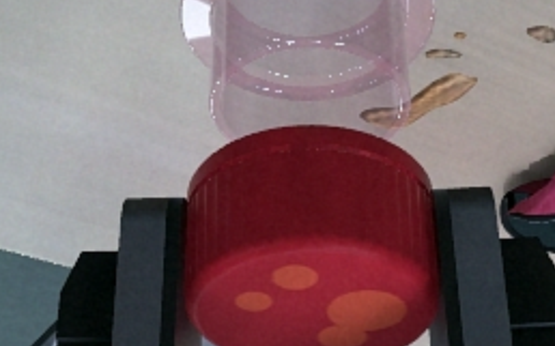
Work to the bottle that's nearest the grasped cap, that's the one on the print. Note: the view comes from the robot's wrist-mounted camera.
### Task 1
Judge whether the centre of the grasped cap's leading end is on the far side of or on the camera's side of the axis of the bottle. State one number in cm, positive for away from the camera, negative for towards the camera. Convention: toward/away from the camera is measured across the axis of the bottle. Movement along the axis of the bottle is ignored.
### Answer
0.33
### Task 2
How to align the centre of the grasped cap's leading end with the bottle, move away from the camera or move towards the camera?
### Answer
Towards
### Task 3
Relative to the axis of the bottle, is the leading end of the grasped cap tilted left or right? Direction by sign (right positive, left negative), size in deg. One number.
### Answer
0
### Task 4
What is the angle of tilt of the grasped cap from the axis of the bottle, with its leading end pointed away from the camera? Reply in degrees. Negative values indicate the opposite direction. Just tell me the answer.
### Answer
2
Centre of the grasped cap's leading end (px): (310, 201)
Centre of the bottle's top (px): (310, 109)
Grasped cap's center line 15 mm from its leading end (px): (311, 309)
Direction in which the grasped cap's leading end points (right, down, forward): [-0.01, -0.82, 0.57]
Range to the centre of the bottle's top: 14.5 cm
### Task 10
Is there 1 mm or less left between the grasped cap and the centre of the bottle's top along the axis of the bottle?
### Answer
No
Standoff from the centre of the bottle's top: 1.14 cm
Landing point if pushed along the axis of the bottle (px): (310, 125)
